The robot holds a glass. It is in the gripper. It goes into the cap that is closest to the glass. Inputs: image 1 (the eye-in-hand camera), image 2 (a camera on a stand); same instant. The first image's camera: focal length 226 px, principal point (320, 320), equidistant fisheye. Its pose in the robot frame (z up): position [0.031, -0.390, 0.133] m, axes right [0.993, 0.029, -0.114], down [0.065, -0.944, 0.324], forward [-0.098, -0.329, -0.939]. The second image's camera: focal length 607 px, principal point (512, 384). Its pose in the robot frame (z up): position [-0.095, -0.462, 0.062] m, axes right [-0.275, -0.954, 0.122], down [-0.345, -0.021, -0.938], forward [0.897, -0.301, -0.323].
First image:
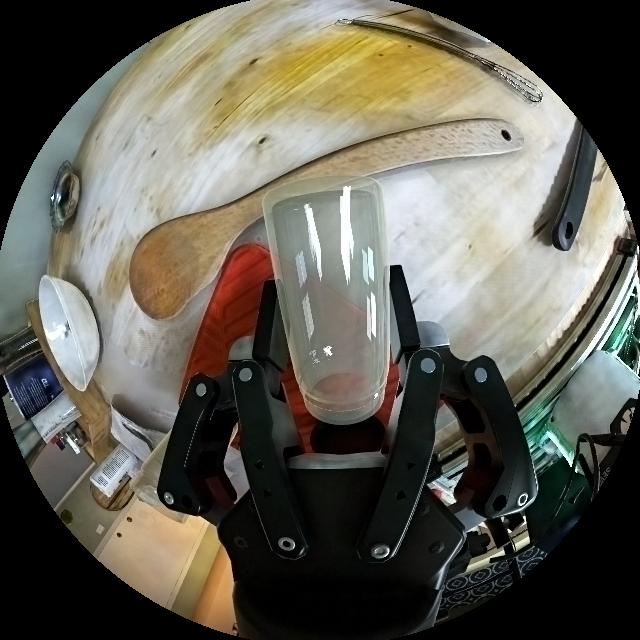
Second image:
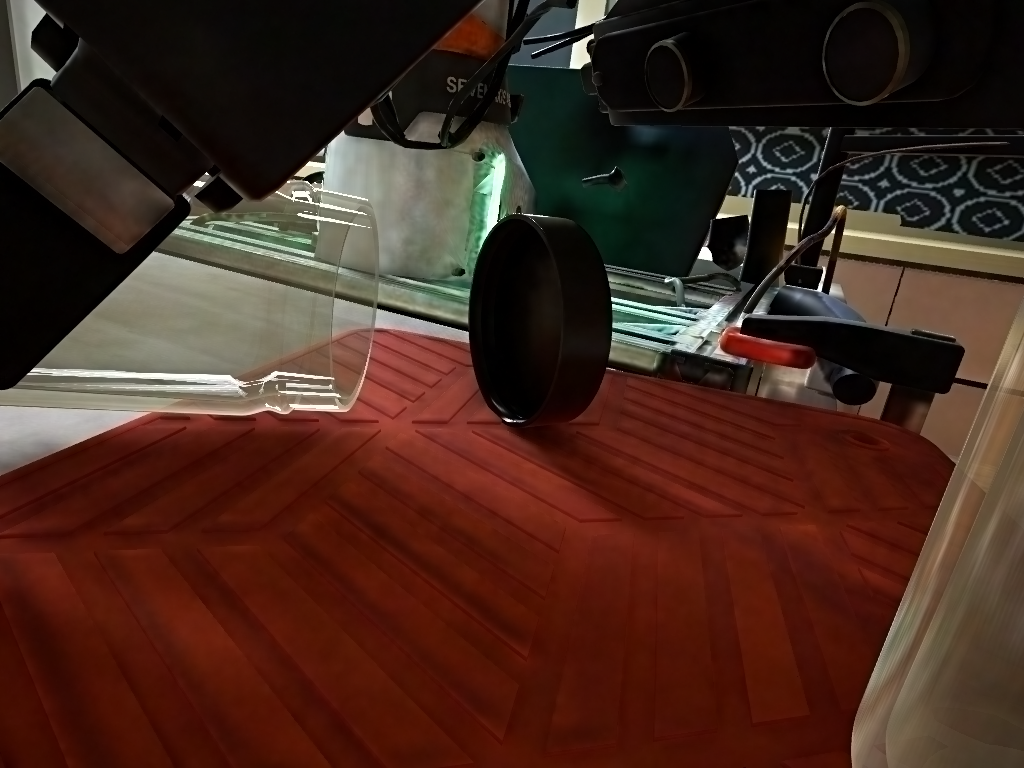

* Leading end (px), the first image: (344, 394)
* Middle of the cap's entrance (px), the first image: (347, 434)
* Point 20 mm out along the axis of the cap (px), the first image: (345, 412)
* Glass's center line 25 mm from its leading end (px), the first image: (340, 357)
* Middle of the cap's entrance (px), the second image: (508, 322)
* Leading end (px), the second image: (351, 306)
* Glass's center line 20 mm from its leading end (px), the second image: (248, 293)
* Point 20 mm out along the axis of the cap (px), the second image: (429, 322)
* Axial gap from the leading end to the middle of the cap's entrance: 37 mm
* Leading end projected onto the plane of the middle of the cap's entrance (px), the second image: (509, 308)
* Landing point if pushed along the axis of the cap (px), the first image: (348, 438)
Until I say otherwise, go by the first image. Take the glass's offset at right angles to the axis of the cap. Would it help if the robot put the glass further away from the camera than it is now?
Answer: Yes
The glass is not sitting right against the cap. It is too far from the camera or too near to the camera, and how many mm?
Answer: Too near to the camera, by 3 mm.
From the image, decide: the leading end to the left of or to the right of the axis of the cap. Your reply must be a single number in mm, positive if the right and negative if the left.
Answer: 0
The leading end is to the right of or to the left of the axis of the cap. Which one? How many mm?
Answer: 0 mm
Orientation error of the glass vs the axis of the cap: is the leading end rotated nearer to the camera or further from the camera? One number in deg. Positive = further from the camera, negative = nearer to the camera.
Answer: +7
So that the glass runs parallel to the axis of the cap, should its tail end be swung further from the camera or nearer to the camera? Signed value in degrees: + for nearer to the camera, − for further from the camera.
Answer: -7
